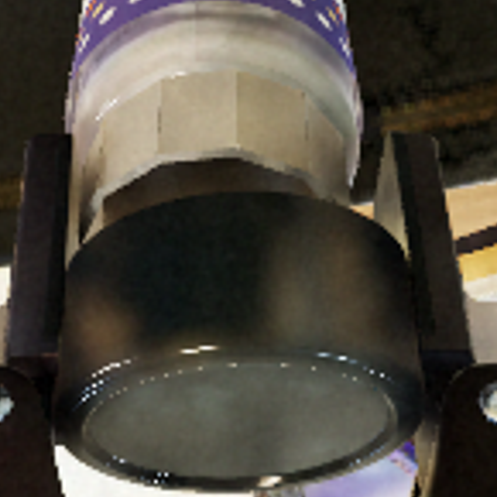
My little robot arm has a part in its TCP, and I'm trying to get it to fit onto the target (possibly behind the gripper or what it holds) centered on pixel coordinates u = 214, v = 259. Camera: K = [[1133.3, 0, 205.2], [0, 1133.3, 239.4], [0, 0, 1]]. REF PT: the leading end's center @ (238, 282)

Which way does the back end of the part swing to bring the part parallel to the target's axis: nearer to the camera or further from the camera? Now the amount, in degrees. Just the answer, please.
14° nearer

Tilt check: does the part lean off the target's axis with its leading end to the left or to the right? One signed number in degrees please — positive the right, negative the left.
-1

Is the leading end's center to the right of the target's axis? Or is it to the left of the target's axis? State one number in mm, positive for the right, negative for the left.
3.1

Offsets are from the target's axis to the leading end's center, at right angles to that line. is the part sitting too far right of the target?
yes

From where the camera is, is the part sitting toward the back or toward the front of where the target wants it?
front

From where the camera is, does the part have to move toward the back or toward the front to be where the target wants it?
back
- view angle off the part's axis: 60°
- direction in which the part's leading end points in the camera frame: [0.00, -0.84, 0.54]
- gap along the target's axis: 7.9 mm
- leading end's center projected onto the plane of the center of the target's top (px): (237, 241)
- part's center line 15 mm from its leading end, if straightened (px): (239, 371)
